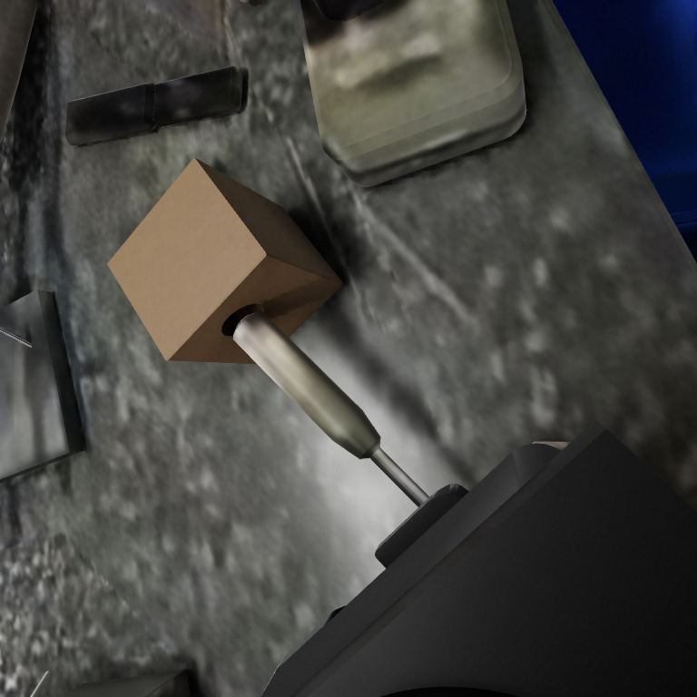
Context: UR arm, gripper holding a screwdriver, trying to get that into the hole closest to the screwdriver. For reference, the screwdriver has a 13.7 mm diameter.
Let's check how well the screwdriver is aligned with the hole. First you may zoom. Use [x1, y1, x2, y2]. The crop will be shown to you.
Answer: [190, 270, 390, 470]
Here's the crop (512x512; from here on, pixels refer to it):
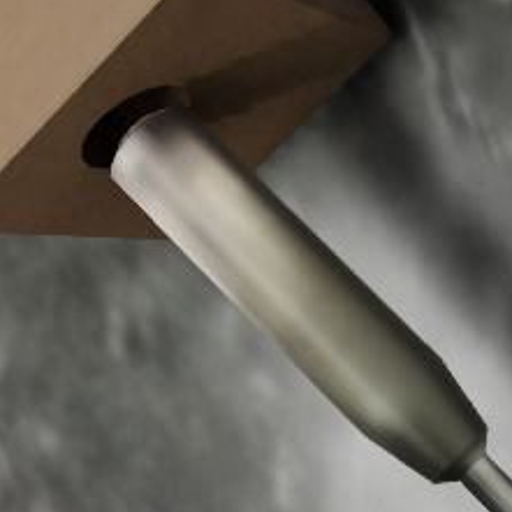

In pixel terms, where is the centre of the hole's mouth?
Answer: (136, 127)

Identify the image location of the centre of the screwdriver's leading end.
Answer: (141, 133)

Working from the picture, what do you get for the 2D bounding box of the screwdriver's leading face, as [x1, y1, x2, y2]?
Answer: [105, 99, 176, 167]

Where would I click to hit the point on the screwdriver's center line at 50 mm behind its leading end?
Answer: (401, 396)

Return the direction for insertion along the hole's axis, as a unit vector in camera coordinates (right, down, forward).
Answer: [-0.58, -0.76, 0.31]

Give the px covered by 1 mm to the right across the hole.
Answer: 7.5

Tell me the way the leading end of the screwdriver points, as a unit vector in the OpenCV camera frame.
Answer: [-0.71, -0.68, 0.21]

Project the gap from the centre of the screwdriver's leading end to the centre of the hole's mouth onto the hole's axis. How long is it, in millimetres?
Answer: 1 mm

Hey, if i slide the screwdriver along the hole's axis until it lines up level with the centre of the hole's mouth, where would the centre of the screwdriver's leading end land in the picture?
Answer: (136, 127)

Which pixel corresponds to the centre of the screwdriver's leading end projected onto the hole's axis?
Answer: (140, 134)

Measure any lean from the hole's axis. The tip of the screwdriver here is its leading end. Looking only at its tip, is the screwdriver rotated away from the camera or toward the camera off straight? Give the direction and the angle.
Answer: Toward the camera, 4°

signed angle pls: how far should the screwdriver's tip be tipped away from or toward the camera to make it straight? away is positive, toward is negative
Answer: +4°

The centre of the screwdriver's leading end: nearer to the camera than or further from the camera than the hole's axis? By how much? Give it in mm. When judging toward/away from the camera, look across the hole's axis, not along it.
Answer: 0 mm

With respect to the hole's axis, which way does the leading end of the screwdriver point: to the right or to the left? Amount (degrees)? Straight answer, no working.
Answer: left, 10°
